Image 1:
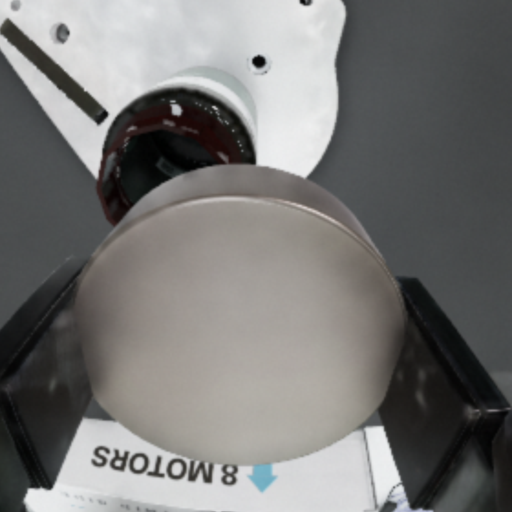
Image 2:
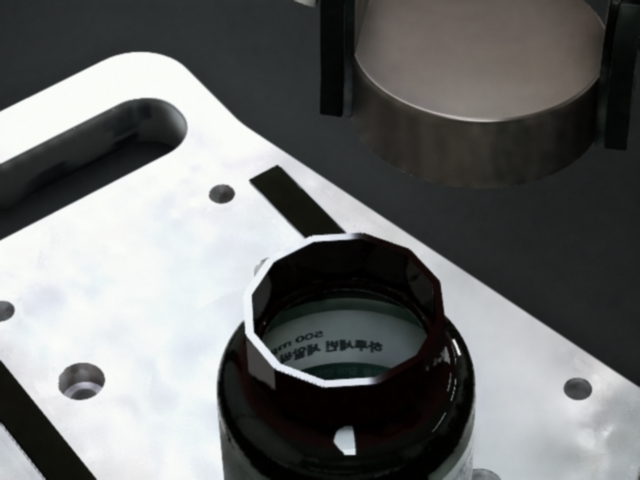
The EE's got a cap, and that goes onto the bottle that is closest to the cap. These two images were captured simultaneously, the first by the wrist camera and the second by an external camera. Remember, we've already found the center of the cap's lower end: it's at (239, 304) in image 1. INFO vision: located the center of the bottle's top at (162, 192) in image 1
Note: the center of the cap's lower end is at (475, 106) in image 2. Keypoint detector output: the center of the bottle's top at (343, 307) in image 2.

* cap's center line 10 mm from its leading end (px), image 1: (237, 335)
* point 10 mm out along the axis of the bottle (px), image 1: (155, 204)
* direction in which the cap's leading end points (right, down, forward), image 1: [0.04, -0.43, 0.90]
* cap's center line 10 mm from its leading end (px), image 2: (477, 69)
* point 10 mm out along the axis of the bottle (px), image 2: (342, 279)
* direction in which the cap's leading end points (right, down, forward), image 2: [0.00, 0.75, 0.67]
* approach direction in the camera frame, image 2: [0.02, 0.67, 0.74]
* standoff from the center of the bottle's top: 64.7 mm
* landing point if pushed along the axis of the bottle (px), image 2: (468, 302)
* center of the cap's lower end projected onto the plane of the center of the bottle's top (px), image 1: (248, 180)
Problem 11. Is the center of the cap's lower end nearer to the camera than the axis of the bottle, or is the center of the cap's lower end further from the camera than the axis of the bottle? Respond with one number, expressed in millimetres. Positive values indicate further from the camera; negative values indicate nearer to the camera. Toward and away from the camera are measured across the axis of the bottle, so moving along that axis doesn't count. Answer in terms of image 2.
1.9
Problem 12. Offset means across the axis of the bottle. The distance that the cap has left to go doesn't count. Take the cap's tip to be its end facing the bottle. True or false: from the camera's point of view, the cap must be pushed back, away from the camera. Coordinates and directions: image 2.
False
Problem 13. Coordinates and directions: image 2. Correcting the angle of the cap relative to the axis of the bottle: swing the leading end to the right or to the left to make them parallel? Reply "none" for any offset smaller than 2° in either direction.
none
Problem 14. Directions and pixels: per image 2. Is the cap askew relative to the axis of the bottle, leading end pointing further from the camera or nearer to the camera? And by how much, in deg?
6° nearer
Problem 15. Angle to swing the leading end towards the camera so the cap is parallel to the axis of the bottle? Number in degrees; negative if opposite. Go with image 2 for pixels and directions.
-6
